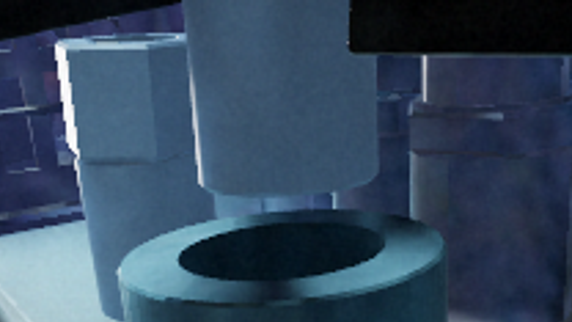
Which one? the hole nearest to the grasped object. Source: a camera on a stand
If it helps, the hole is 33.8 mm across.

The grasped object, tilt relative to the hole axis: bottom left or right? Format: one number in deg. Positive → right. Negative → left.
-1
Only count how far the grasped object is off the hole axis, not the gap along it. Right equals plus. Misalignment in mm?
2.2 mm
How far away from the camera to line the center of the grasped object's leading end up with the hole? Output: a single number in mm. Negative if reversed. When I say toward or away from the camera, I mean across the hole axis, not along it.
-14.4
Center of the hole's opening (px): x=281, y=248
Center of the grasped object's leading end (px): x=289, y=181
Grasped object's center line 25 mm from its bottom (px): x=280, y=25
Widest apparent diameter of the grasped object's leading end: 178 px
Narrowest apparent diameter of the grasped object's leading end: 30 px
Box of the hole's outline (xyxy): [177, 221, 385, 281]
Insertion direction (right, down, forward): [0.08, 0.90, 0.42]
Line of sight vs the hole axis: 75°
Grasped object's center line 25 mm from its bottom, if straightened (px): x=276, y=26
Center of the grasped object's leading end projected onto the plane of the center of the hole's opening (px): x=292, y=225
